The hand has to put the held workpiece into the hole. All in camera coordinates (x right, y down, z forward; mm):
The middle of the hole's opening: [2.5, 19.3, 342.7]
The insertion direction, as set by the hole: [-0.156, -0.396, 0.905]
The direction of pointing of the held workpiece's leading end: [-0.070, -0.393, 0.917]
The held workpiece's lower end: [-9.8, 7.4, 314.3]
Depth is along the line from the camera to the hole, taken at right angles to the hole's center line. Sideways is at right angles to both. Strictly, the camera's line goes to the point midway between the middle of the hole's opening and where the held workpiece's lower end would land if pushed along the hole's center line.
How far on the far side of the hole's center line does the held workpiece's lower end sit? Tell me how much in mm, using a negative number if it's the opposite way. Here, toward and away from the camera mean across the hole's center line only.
-25.7
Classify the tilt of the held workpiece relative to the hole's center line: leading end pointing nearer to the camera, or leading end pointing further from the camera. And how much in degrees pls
Further, 2 degrees
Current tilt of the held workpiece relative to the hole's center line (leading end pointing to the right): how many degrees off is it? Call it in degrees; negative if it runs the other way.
+5
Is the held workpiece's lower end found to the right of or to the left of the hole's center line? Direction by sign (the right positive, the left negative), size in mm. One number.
-8.6
